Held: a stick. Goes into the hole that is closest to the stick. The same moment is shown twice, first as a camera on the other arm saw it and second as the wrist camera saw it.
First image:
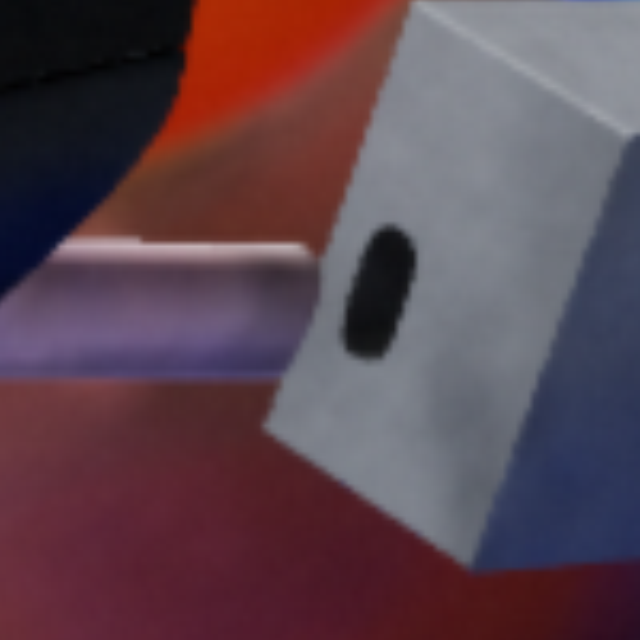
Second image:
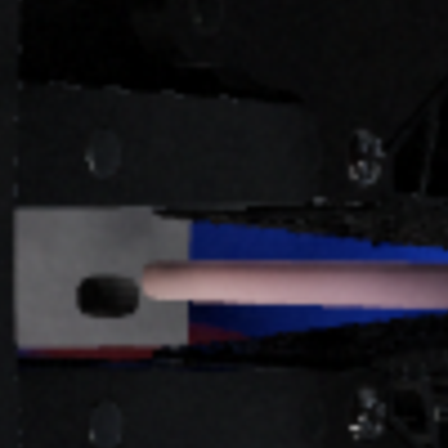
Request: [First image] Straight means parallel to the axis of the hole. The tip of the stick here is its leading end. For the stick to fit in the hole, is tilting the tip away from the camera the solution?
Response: No
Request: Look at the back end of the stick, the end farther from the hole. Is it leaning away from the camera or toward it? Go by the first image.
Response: Toward it
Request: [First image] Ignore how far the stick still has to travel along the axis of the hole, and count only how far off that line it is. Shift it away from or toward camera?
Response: Away
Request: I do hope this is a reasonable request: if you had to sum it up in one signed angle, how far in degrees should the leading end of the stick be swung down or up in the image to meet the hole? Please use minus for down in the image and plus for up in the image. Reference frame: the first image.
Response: +2°
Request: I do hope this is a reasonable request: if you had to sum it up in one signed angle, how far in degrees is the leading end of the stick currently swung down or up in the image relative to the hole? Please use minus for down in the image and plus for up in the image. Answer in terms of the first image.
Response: -2°
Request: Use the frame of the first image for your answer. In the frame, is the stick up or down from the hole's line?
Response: It's down from the line in the frame.
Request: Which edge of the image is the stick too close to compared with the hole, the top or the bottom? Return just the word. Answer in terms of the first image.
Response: bottom
